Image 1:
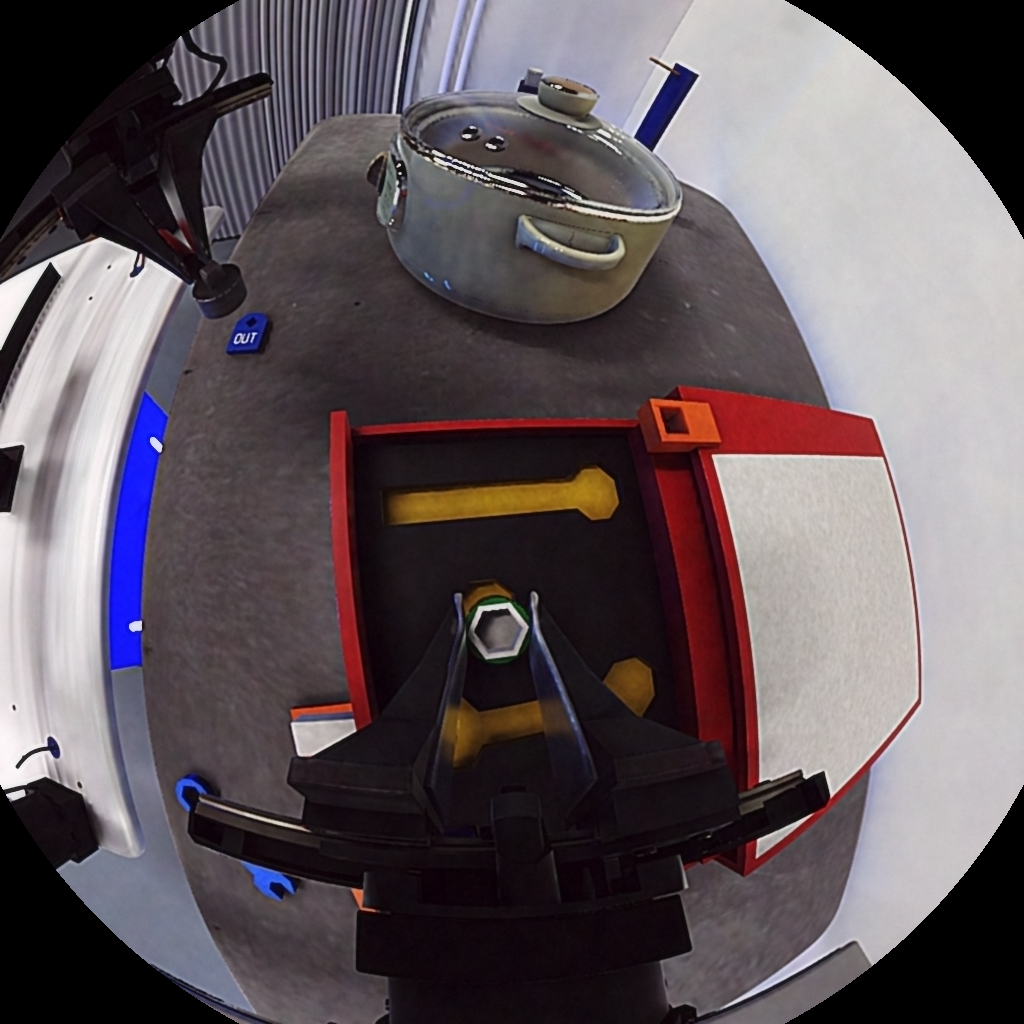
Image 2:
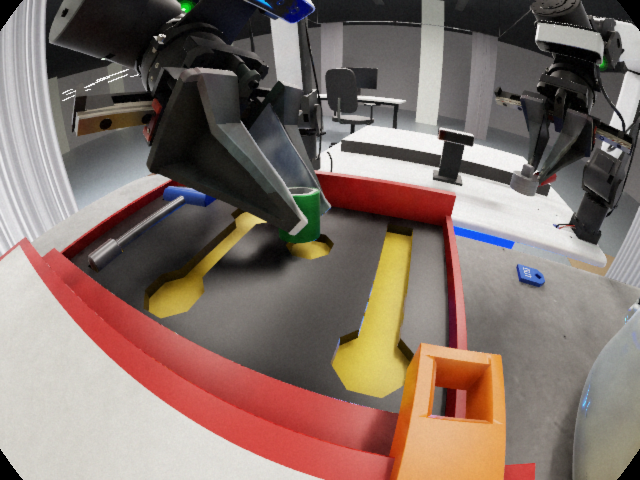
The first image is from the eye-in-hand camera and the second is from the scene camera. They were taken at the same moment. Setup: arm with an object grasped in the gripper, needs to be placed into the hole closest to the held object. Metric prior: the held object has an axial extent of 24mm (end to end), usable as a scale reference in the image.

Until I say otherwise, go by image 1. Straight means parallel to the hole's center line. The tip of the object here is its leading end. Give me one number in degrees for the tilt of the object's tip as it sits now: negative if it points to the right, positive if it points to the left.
-9°
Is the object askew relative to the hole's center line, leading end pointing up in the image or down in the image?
up
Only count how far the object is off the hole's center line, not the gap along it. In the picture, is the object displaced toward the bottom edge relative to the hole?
Yes
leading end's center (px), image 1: (495, 623)
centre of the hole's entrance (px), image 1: (486, 610)
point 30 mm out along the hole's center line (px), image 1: (504, 608)
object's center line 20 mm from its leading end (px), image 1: (497, 629)
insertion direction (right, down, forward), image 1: [-0.24, 0.26, 0.93]
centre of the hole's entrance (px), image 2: (310, 244)
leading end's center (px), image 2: (299, 235)
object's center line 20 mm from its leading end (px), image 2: (298, 198)
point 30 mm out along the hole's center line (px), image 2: (308, 193)
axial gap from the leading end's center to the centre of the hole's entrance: 0.57 cm
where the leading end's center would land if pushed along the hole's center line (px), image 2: (300, 243)
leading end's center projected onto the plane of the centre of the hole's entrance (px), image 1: (492, 623)
